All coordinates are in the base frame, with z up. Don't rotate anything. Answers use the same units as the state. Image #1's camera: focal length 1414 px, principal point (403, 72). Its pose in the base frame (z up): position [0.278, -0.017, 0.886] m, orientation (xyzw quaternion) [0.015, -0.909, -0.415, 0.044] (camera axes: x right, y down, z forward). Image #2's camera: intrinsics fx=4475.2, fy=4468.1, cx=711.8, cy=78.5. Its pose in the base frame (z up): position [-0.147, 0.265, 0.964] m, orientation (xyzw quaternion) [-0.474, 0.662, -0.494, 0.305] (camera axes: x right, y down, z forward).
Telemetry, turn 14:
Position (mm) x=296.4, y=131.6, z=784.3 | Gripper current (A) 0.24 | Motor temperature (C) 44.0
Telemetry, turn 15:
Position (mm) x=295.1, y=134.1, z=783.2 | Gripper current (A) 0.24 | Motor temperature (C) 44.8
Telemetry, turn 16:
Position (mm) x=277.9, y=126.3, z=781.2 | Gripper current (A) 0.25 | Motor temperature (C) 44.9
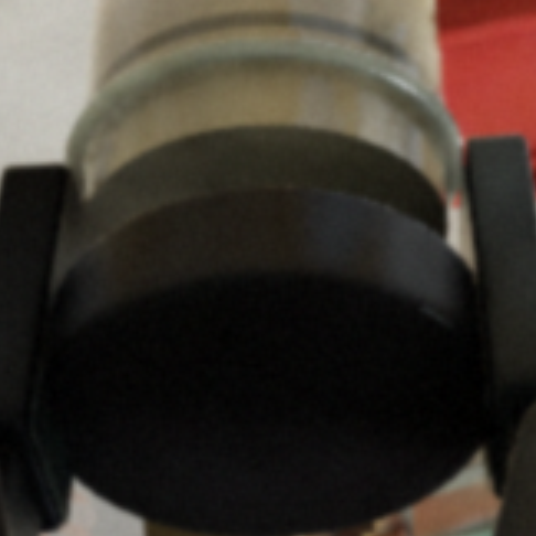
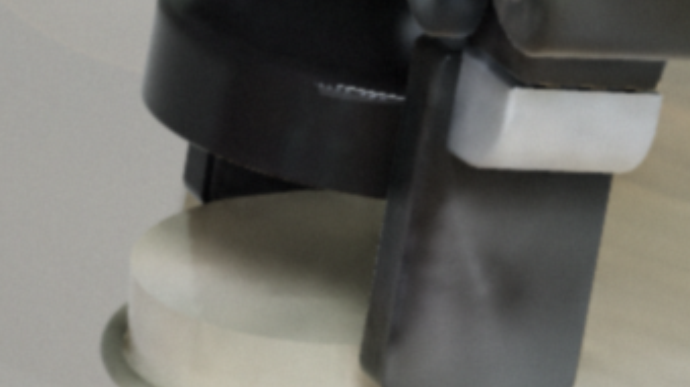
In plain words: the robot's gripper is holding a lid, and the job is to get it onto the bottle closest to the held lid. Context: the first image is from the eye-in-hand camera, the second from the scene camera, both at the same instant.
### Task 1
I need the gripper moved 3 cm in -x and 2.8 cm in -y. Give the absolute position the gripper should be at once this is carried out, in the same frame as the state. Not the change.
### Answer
x=247.9, y=98.3, z=781.2
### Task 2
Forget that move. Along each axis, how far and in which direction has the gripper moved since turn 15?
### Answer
x=-17.2, y=-7.8, z=-2.0
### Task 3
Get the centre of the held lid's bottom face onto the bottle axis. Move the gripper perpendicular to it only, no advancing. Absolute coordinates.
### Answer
x=278.3, y=129.2, z=781.2
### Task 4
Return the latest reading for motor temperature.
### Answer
44.9 C
